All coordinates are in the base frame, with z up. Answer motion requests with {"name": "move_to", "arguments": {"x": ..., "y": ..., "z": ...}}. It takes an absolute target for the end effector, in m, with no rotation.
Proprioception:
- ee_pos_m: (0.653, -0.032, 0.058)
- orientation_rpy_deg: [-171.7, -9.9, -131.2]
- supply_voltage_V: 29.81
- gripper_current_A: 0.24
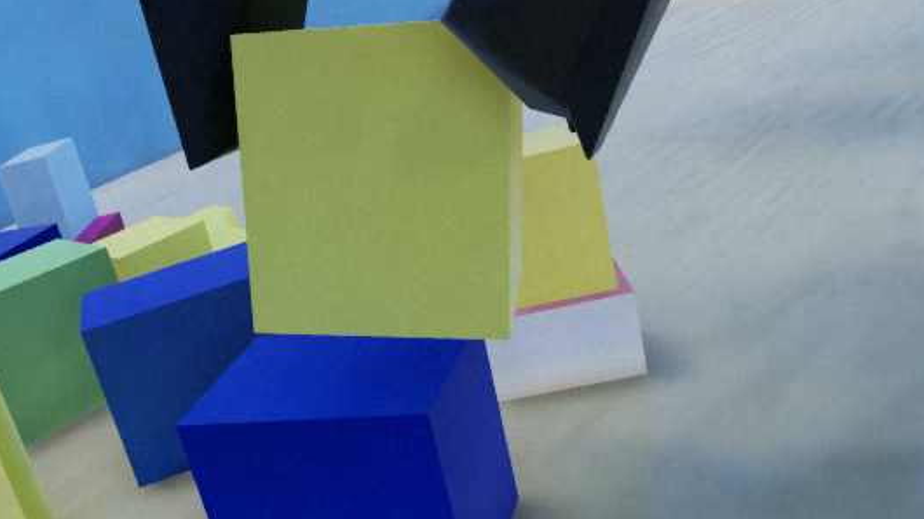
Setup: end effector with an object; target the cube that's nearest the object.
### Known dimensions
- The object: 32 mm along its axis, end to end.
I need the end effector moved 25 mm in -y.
{"name": "move_to", "arguments": {"x": 0.653, "y": -0.057, "z": 0.058}}
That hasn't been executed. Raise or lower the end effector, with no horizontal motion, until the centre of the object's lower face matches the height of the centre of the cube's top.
{"name": "move_to", "arguments": {"x": 0.653, "y": -0.032, "z": 0.046}}
